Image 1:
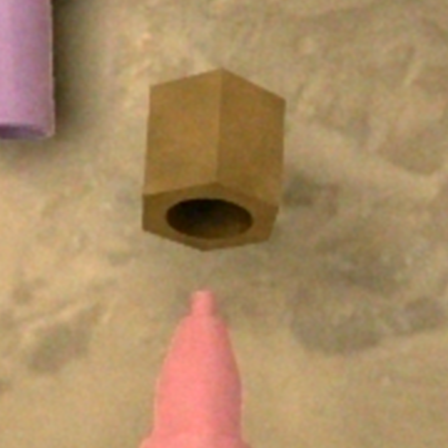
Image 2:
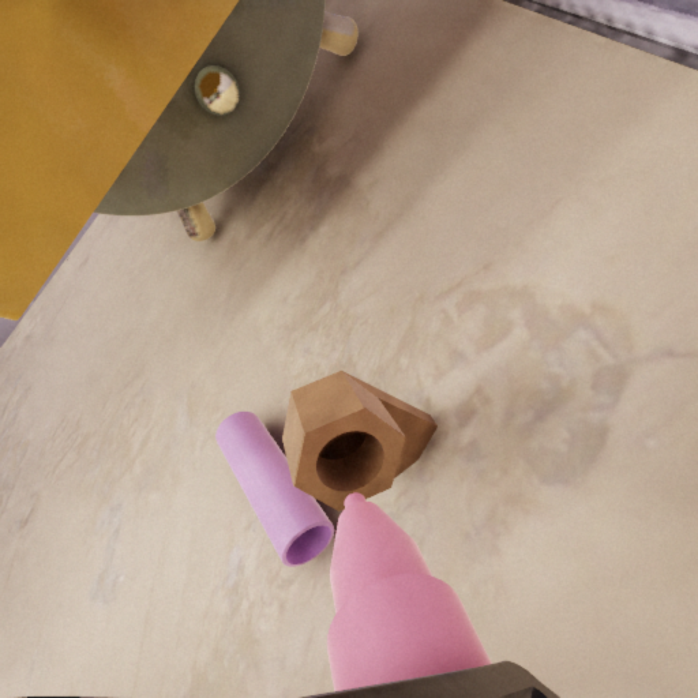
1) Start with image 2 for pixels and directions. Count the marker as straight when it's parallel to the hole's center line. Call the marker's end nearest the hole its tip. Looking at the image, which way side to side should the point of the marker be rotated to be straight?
Left
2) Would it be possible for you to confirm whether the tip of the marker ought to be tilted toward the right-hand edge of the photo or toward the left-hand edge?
It ought to be tilted toward the left-hand edge.
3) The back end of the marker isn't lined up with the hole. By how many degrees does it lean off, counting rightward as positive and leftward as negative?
-3°
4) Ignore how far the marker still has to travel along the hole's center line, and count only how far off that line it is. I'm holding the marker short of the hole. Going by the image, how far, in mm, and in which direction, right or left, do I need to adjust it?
2.6 mm, right
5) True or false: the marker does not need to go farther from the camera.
False
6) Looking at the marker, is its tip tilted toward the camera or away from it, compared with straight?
away
